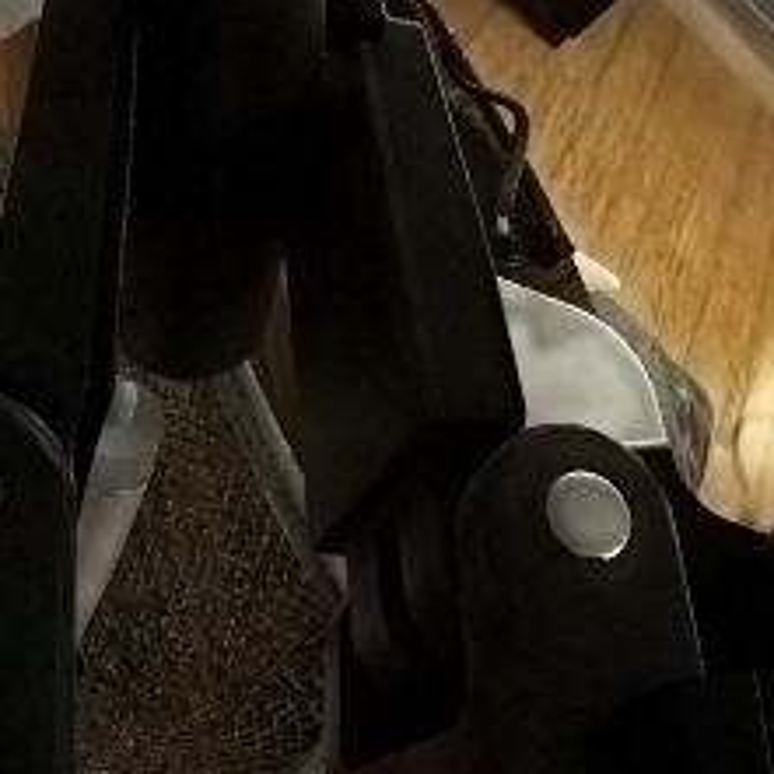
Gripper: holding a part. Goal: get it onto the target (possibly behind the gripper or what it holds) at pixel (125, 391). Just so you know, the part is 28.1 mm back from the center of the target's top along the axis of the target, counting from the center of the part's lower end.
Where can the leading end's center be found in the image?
(185, 305)

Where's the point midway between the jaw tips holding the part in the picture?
(216, 86)

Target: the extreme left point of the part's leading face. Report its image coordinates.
(99, 304)

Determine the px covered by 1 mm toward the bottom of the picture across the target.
7.1

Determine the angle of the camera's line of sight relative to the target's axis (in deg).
20°

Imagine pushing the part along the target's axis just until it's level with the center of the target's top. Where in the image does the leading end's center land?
(127, 375)

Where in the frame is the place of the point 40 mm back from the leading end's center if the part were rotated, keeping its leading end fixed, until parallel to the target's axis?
(336, 118)

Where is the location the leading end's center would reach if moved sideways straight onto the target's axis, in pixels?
(182, 325)

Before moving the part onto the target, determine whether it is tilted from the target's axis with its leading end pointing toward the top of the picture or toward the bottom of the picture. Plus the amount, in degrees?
Down, 10°

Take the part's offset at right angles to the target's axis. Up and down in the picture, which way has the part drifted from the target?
Up

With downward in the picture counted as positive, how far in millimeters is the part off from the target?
-2.3 mm

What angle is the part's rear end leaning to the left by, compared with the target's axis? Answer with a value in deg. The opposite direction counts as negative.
12

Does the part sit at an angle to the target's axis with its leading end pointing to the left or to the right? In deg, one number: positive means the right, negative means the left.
12
